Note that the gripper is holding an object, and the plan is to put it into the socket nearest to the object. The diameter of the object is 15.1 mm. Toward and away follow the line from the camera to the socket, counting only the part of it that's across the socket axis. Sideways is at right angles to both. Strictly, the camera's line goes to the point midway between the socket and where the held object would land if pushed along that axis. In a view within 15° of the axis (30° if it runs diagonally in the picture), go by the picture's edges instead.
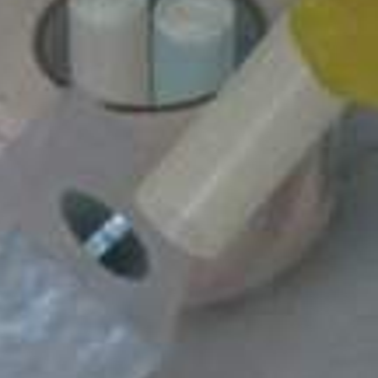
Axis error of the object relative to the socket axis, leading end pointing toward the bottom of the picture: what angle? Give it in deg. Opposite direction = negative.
7
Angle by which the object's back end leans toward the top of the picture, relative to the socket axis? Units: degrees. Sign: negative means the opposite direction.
7
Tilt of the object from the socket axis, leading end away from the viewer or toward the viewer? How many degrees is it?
toward, 5 degrees
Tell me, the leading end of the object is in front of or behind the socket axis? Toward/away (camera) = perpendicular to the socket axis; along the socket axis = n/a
behind
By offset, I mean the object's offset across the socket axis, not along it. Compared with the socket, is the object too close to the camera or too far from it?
Too far
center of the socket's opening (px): [105, 235]
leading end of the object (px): [176, 225]
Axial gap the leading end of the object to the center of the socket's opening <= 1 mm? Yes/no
no
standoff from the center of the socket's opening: 8 mm
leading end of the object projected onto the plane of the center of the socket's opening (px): [140, 258]
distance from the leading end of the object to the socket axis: 7 mm
